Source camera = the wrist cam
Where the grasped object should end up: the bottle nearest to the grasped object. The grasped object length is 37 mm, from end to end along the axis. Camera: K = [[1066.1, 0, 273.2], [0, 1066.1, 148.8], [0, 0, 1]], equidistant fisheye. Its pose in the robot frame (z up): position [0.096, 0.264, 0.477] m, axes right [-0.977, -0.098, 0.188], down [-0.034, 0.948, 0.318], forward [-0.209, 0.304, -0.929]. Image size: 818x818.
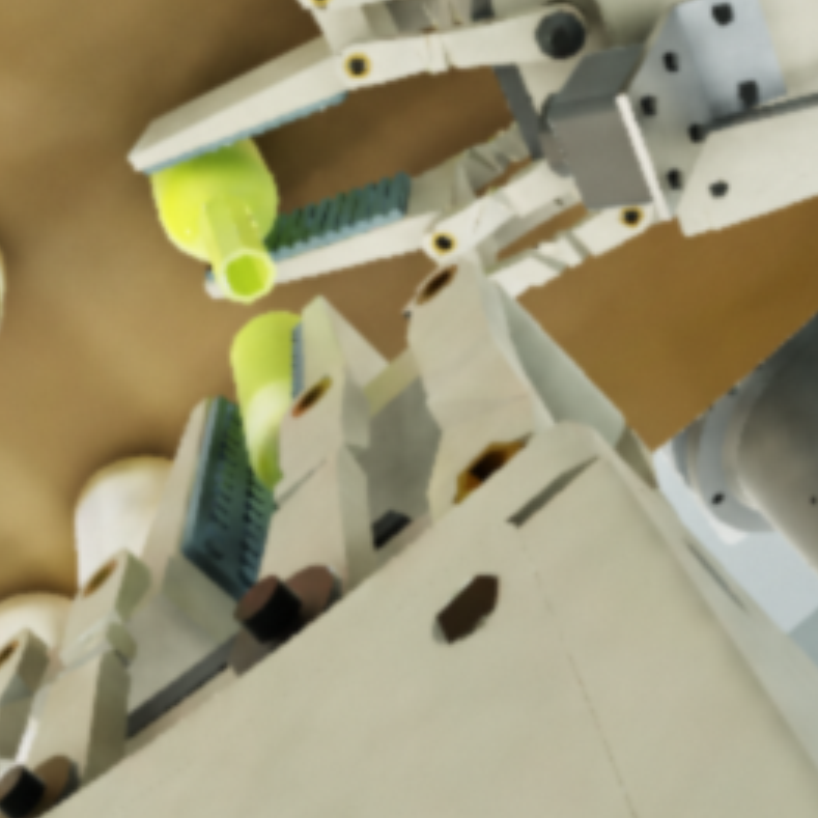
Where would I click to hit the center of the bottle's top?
(246, 275)

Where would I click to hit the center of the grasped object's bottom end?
(276, 351)

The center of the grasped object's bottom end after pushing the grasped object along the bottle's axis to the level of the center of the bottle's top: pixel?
(246, 274)

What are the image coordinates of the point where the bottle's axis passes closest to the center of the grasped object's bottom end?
(276, 353)

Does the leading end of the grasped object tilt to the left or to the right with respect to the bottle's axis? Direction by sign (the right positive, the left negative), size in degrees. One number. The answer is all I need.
2

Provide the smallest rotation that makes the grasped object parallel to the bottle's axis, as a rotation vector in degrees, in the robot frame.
[-3, -4, 0]

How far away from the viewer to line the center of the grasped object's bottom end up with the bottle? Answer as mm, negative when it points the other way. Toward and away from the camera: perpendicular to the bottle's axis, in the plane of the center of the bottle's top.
0.3

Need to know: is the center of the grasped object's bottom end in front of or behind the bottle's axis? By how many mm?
in front, 0.3 mm

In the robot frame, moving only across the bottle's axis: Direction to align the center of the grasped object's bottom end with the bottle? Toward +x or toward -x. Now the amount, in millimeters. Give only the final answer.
-x, 0.1 mm

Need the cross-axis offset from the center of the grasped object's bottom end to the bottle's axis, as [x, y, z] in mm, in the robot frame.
[-0.1, 0.3, 0.0]

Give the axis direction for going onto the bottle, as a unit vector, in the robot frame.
[0.00, 0.00, -1.00]
